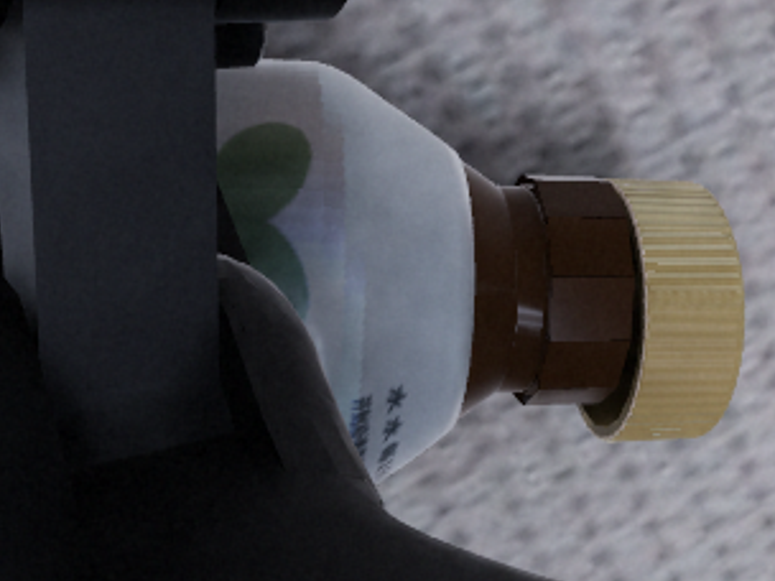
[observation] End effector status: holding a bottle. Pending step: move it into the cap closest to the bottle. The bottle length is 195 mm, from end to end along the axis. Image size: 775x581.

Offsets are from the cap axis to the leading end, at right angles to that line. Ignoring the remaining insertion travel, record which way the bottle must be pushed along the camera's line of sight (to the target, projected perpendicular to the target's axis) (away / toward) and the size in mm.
Away, 2.0 mm

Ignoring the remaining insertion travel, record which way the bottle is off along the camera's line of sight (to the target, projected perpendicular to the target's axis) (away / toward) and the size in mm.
Toward, 2.0 mm

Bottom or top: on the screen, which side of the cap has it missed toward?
top

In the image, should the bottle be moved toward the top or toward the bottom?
Bottom
